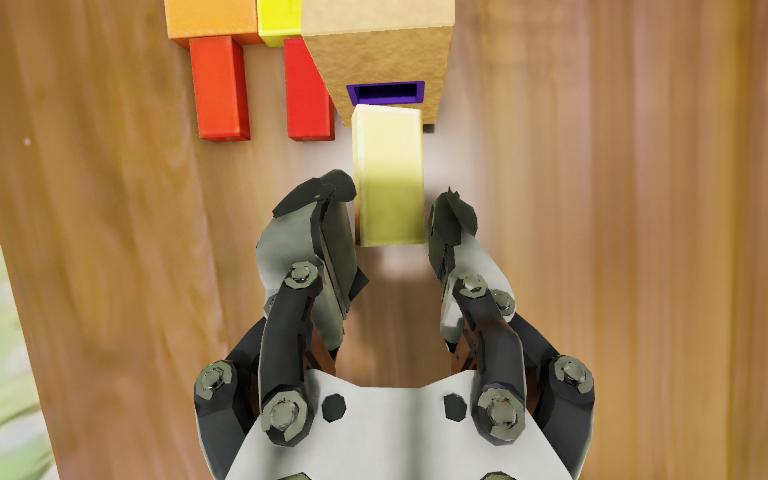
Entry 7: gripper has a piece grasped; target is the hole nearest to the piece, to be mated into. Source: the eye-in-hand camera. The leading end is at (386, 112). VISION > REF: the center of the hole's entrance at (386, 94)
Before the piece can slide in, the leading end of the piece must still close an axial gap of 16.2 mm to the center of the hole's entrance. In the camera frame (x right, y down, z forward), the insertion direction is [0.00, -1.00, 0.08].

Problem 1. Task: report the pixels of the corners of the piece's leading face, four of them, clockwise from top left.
(356, 102), (422, 108), (411, 121), (351, 116)
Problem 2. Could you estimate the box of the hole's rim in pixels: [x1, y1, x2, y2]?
[353, 83, 417, 104]
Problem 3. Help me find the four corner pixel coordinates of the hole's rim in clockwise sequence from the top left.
(353, 86), (417, 83), (416, 101), (358, 104)
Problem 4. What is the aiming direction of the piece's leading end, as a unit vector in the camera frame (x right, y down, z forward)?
[-0.03, -1.00, -0.03]
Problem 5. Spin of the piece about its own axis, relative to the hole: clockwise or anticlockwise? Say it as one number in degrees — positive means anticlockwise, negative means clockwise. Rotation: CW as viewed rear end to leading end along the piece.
-20
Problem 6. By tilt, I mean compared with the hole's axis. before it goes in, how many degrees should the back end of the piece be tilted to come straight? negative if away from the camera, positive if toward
+6°
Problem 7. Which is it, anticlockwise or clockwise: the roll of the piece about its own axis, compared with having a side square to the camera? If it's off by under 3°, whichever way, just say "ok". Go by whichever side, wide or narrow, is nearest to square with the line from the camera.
clockwise
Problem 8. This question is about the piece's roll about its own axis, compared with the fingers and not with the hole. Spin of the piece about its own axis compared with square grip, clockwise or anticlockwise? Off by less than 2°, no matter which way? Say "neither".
clockwise
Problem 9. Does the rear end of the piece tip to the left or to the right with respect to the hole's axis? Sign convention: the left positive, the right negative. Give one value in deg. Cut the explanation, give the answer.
-1
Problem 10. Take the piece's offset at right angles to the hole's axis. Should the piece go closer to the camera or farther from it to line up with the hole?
Farther
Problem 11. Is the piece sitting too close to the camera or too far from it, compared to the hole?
Too close
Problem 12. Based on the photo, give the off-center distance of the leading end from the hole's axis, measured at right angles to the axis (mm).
12.4 mm
